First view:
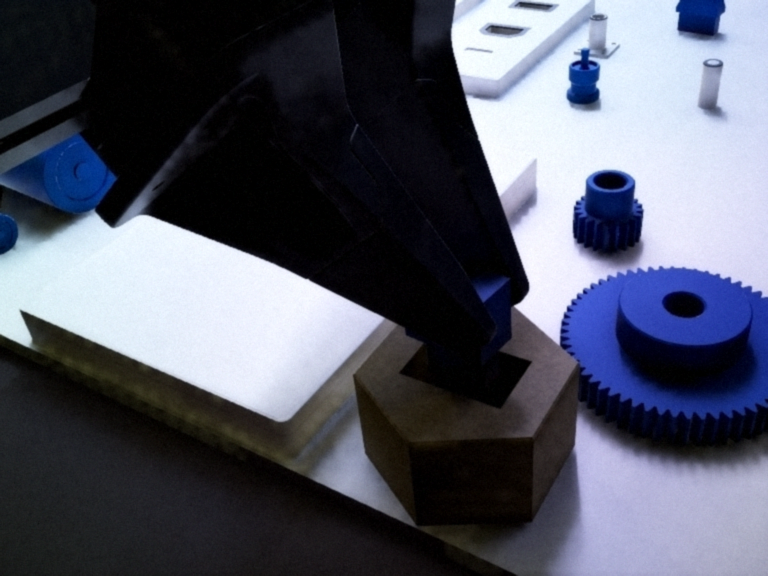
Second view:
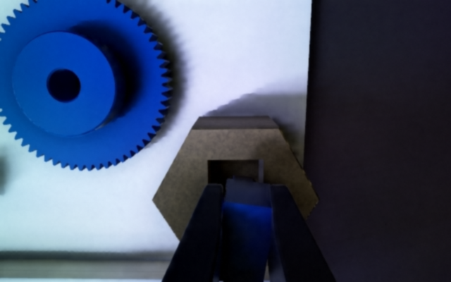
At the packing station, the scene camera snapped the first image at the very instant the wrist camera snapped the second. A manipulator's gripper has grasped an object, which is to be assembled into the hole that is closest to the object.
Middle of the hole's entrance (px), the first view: [465, 367]
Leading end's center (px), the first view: [460, 370]
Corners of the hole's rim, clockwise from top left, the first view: [434, 330], [532, 361], [500, 409], [398, 373]
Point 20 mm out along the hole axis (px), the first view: [462, 299]
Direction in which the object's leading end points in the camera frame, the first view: [0.11, 0.82, 0.56]
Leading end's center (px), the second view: [242, 201]
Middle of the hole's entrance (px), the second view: [235, 200]
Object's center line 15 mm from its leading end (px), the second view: [243, 223]
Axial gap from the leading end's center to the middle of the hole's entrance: 1 mm
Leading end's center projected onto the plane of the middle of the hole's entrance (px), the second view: [242, 200]
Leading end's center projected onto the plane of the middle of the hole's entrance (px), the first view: [460, 373]
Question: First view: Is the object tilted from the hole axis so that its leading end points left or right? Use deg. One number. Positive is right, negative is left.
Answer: +1.0
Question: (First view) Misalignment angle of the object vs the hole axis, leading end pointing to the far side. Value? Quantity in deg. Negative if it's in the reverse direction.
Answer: -2.4
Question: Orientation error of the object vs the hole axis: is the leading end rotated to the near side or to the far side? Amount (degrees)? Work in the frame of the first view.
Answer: 2.4° to the near side
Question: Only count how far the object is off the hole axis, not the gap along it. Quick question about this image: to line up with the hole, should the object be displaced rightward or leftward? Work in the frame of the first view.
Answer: It should be displaced rightward.
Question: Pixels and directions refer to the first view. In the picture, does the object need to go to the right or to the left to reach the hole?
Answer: It needs to go to the right.
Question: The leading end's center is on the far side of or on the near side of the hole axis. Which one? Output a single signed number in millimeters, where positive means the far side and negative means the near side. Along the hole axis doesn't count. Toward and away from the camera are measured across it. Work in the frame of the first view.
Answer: -2
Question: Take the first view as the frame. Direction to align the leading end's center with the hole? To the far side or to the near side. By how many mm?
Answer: 2 mm to the far side
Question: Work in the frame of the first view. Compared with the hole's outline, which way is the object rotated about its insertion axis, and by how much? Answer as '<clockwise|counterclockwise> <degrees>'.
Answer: clockwise 7.8
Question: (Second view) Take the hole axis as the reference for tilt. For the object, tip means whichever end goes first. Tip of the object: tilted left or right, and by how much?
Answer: Right by 1.8°
